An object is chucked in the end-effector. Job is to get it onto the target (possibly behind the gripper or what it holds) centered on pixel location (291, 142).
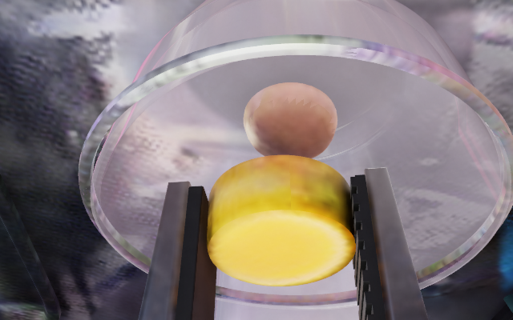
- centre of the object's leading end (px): (280, 198)
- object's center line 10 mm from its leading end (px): (279, 235)
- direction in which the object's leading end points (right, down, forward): [0.03, -0.76, 0.65]

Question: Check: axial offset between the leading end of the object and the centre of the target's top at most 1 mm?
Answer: no
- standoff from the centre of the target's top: 19 mm
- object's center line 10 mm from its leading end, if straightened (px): (280, 236)
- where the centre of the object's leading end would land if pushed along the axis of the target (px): (280, 136)

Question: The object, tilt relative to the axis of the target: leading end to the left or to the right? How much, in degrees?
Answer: 0°

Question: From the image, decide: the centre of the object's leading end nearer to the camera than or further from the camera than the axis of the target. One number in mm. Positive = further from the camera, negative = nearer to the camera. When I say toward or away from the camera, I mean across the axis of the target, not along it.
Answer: -2

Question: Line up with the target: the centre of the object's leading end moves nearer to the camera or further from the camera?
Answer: further

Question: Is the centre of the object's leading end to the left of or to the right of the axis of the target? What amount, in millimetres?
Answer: 3 mm left
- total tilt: 1°
